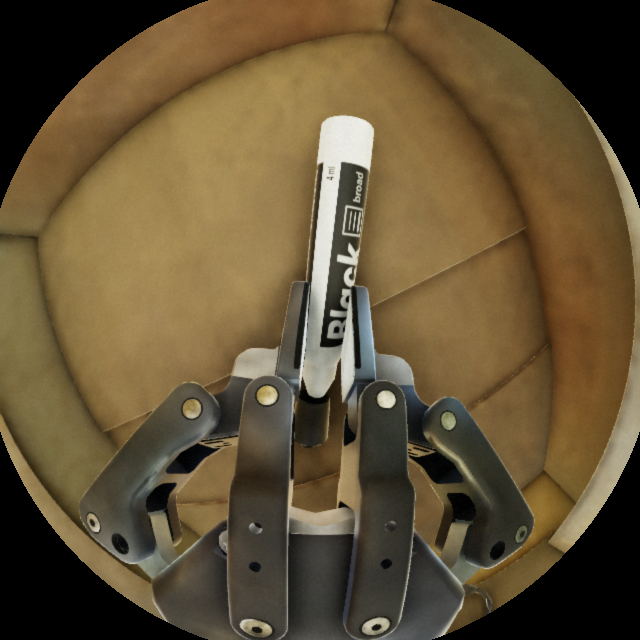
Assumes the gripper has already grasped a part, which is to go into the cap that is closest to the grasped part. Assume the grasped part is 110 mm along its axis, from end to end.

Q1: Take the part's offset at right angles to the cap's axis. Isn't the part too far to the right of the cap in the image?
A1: Yes
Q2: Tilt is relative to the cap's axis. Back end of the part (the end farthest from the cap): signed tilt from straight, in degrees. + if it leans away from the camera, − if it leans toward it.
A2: -13.5°
